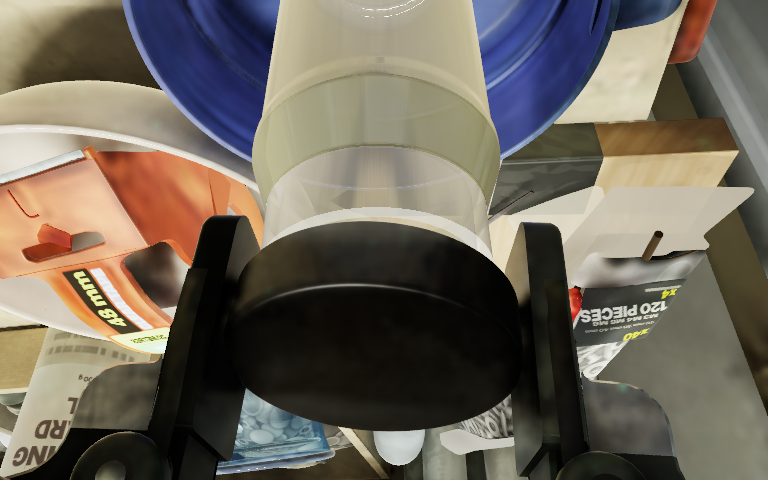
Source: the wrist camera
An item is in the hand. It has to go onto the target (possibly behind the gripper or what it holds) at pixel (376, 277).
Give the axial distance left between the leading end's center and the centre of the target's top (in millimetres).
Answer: 3.9 mm

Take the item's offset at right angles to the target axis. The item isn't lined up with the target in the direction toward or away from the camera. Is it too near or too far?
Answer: Too far

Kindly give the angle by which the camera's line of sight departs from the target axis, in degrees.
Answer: 60°

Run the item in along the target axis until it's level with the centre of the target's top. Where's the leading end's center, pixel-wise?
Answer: (376, 295)

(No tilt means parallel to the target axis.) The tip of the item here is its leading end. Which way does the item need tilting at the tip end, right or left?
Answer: Left

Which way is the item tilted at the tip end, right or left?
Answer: Right

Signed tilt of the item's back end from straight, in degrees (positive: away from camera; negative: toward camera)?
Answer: -7°

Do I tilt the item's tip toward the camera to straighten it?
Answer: Yes.

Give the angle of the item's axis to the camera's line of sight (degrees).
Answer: 56°

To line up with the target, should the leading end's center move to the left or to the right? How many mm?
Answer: Right, 0.1 mm

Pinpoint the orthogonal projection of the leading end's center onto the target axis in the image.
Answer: (376, 297)

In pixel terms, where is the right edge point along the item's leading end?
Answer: (516, 322)

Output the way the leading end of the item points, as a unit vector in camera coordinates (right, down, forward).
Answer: [0.06, -0.75, 0.66]

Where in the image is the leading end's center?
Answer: (376, 314)

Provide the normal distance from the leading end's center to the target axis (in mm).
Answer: 6.8 mm
